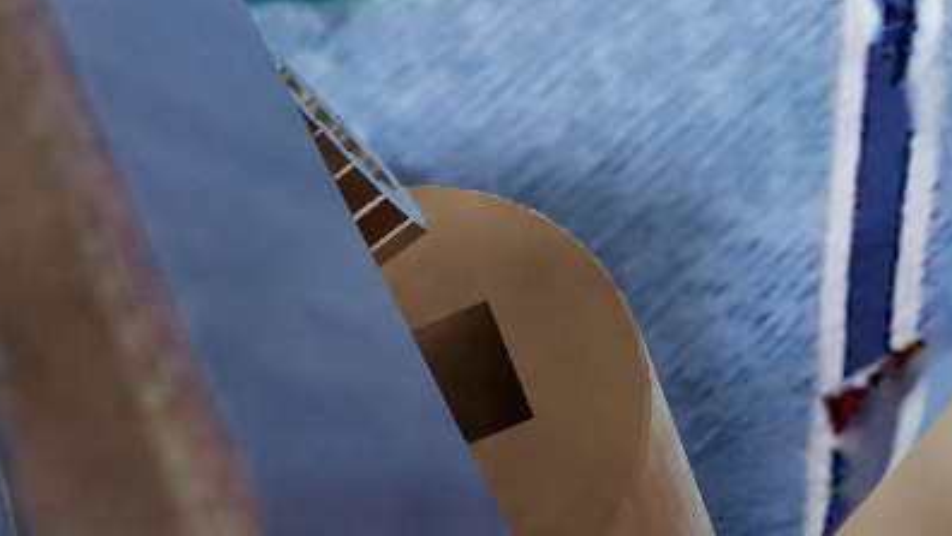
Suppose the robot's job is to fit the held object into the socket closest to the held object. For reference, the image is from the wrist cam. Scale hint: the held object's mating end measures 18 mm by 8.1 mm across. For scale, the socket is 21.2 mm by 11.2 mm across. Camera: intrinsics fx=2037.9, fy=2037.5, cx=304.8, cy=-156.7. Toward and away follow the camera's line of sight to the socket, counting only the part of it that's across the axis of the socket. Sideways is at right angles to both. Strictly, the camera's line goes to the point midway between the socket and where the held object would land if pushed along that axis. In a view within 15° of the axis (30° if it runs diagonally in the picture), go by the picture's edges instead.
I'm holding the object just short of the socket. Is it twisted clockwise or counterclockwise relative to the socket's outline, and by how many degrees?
Counterclockwise, 7 degrees.
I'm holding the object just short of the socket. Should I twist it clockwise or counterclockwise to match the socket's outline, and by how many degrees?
Clockwise, 7 degrees.
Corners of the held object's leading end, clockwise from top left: (217, 346), (413, 196), (436, 238), (234, 391)
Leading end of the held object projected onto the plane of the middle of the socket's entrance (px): (402, 428)
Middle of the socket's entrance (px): (386, 408)
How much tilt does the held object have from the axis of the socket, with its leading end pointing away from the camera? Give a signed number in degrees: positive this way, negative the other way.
-9
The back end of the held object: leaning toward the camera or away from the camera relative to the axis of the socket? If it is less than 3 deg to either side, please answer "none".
Away
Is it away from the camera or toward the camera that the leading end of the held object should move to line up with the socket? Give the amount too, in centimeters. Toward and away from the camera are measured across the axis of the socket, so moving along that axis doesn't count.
Away, 0.22 cm
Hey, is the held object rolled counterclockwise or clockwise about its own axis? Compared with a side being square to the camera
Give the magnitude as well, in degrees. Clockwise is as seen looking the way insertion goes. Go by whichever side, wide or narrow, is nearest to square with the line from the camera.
Clockwise, 17 deg
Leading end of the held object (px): (324, 293)
